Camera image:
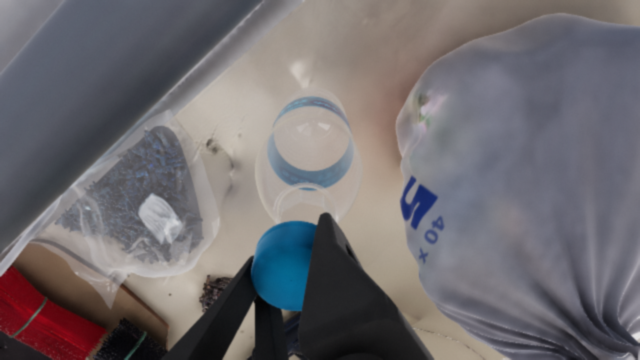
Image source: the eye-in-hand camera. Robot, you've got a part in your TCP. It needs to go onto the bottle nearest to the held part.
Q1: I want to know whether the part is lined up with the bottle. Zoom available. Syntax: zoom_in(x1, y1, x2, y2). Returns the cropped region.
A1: zoom_in(200, 160, 360, 320)
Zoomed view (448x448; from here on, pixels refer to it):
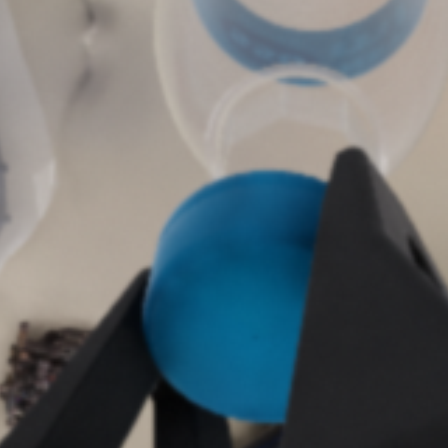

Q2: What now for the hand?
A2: Swing the part's tail end 6° towards the camera, pivoting on its leading end. Move the part 2 mm right and 2 mm towards the camera. Then slide it straight on.
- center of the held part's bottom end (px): (273, 266)
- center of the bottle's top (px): (294, 188)
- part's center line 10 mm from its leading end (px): (268, 314)
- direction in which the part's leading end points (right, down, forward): [0.01, -0.46, 0.89]
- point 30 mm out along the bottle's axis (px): (286, 297)
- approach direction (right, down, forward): [0.00, -0.36, 0.93]
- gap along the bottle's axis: 19 mm
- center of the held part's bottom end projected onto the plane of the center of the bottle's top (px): (279, 200)
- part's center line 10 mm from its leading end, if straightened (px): (269, 307)
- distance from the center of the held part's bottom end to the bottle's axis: 3 mm
